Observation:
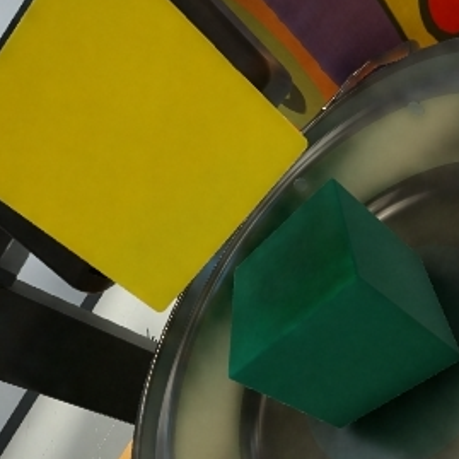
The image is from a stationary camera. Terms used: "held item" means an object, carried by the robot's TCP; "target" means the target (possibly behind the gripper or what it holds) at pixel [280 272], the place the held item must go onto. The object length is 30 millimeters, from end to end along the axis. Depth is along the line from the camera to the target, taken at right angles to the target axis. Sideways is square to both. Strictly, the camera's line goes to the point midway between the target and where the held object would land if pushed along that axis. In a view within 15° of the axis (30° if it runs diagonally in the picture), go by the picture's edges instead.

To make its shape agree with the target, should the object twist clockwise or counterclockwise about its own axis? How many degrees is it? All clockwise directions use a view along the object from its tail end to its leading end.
clockwise, 17 deg
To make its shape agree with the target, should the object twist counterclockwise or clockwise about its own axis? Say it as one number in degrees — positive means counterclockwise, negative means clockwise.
-17
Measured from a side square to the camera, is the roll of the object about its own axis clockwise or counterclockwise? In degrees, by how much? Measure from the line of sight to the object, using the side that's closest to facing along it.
clockwise, 9 deg
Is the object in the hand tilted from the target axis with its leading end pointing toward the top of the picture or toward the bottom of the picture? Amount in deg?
down, 6 deg
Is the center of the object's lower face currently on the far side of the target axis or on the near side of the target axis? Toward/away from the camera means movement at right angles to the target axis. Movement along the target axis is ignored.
near side
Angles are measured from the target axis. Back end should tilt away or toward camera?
toward
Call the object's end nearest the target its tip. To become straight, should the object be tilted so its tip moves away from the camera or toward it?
It should be tilted so its tip moves away from the camera.
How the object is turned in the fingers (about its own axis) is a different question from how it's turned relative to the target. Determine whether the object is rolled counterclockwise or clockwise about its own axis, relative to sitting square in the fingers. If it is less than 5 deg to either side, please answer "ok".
counterclockwise
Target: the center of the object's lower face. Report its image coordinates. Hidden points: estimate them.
(235, 214)
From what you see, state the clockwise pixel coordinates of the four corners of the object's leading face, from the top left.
(290, 139), (311, 143), (160, 316), (189, 257)
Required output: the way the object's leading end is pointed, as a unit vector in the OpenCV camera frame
[0.72, 0.60, 0.34]
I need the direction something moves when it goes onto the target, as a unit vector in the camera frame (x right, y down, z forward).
[0.71, 0.46, 0.53]
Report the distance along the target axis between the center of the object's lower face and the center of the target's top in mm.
13.6 mm
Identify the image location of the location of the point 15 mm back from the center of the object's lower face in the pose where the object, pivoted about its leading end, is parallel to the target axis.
(147, 151)
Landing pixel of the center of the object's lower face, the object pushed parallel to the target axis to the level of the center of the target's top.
(299, 259)
